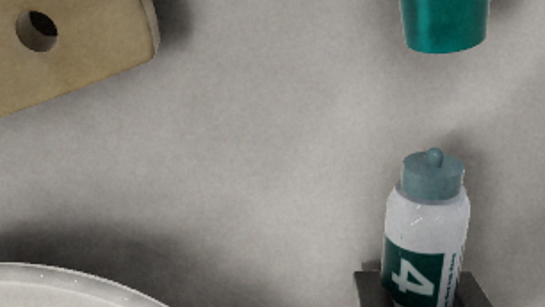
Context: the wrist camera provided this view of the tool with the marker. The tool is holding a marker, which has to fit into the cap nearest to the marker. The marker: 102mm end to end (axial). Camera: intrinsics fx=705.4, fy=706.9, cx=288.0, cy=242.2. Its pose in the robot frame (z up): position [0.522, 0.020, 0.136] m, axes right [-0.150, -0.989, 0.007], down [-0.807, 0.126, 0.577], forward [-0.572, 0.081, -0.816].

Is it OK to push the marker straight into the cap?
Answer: Not yet. Tilt the marker's back end 8° right and 5° away from the camera, pivoting on its leading end. Shift the marker 2 mm right. Then slide it straight in.
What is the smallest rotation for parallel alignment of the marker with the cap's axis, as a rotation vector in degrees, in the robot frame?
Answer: [0, -3, 9]
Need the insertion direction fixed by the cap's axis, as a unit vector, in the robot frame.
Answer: [1.00, 0.00, 0.00]
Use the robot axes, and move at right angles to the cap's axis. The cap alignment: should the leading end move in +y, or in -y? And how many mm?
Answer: 2 mm -y
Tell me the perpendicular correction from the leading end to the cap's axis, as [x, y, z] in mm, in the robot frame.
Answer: [0.0, -2.3, 0.6]
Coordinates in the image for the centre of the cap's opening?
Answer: (445, 38)
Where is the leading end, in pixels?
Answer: (435, 147)
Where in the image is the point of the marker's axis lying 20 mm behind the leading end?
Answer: (424, 232)
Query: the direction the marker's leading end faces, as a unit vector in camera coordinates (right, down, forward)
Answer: [0.01, -0.85, -0.53]
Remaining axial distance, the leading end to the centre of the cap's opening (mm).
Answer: 23 mm
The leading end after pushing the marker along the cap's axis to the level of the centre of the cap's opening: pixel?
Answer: (431, 39)
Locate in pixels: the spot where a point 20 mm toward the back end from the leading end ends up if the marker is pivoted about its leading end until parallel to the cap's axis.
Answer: (438, 228)
